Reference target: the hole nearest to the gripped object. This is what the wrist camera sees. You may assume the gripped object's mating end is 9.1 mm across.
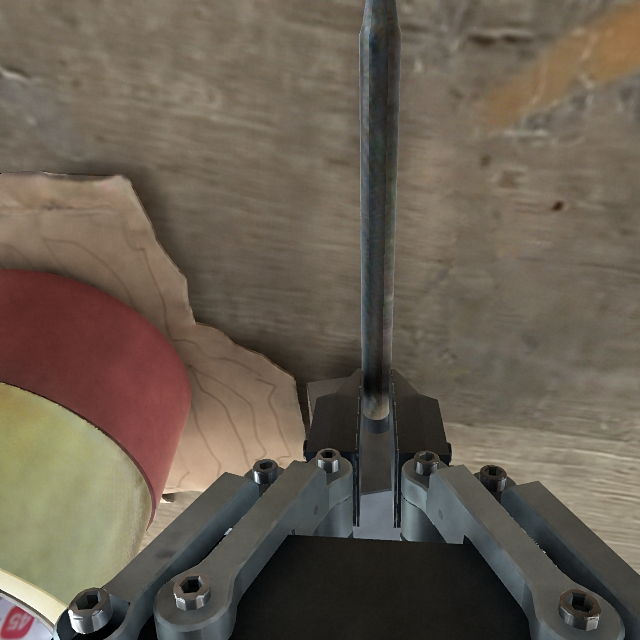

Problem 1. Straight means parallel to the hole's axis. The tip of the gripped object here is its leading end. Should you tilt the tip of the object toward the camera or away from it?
away
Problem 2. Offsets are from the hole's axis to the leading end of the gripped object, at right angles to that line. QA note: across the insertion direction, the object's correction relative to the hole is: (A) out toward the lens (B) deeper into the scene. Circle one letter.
B
